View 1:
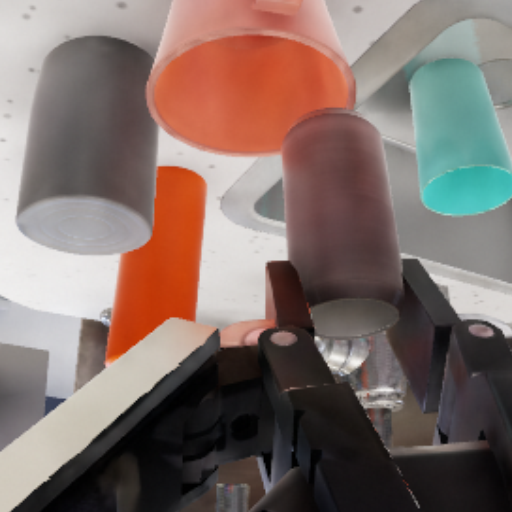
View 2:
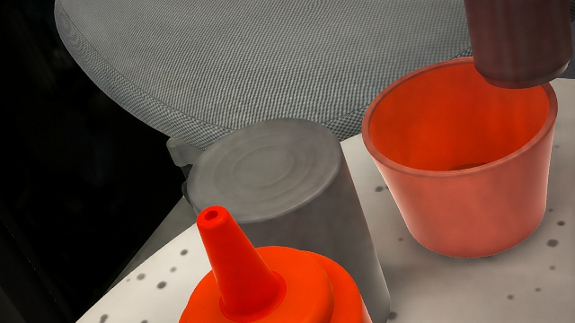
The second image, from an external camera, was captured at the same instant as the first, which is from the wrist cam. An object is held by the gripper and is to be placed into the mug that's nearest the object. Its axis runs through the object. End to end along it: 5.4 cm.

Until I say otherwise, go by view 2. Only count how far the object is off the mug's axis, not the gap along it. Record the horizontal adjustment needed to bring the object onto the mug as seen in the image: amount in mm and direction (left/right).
21.1 mm left

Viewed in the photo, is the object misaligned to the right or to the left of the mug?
Right

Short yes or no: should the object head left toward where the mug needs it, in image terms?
Yes

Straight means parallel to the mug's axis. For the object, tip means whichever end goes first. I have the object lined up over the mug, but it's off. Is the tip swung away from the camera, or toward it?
Toward the camera.

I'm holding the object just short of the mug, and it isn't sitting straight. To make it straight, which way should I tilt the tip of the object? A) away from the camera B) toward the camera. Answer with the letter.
A

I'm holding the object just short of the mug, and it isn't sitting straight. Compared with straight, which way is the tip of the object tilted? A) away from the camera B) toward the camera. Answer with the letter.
B
